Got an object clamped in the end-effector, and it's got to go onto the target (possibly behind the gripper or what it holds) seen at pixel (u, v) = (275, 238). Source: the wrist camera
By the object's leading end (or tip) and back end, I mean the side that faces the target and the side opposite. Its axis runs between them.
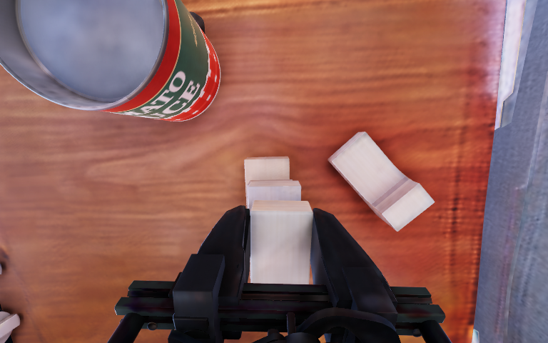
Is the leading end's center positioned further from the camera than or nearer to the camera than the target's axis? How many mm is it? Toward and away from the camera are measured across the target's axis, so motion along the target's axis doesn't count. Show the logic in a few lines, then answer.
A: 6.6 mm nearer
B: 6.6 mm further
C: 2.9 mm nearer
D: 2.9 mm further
Leading end at (279, 251), target at (275, 238)
Gap along the axis ≈ 2.1 mm
Pushed straight on, it lands at (279, 249)
Its miss has a component of 10.8 px further from the camera
Scale that way ≈ 1.63 px/mm
Offset = 10.8 / 1.63 = 6.6 mm
Answer: B
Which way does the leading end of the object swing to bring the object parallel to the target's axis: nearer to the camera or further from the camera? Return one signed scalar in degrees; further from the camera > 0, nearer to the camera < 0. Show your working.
If it were straight, the object would be seen about 30° from end-on
It's seen about 33° from end-on
Its back end leans 33 - 30 = 3° further from the camera, so its leading end points nearer to the camera
Answer: 3
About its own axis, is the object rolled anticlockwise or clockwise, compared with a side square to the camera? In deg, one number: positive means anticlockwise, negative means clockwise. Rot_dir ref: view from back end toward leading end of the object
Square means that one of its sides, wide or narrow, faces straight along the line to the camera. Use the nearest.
-3
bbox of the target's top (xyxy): [247, 185, 302, 286]
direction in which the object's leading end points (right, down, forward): [0.01, -0.23, 0.97]
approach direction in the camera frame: [0.02, -0.16, 0.99]
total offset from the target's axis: 7.1 mm
